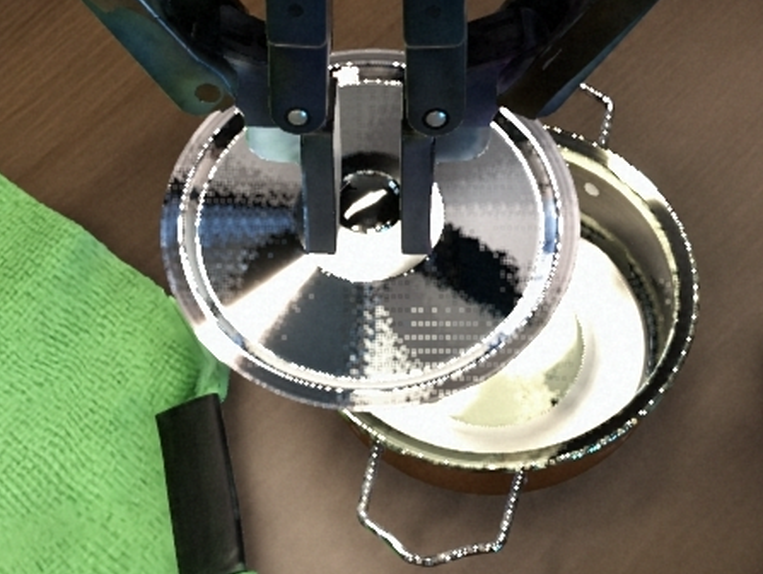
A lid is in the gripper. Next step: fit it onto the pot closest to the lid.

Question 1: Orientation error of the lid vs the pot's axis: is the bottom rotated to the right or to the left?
Left
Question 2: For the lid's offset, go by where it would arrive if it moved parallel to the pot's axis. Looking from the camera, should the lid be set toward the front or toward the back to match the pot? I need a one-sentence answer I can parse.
It should be set toward the front.
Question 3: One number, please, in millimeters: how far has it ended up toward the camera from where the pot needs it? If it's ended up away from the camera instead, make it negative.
-3.2 mm
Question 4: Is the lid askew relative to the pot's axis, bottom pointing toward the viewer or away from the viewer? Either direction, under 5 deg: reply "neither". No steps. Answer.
neither
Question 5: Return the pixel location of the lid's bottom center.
(368, 225)
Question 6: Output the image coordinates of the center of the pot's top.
(492, 286)
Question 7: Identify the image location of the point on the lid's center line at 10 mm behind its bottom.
(368, 203)
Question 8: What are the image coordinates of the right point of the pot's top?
(700, 277)
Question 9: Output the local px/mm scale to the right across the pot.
4.1
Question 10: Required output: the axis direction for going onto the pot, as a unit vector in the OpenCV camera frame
[0.10, 0.44, 0.89]
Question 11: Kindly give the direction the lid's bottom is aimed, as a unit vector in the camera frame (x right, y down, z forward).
[0.06, 0.41, 0.91]
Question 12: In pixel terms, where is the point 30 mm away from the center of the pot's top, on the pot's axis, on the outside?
(493, 220)
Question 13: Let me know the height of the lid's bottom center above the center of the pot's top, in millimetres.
25.0
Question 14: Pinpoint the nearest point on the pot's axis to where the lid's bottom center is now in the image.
(493, 231)
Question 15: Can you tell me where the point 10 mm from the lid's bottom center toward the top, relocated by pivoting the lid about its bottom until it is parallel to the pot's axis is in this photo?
(366, 202)
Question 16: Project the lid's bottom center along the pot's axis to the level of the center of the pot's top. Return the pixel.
(373, 279)
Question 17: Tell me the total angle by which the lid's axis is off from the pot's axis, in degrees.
3
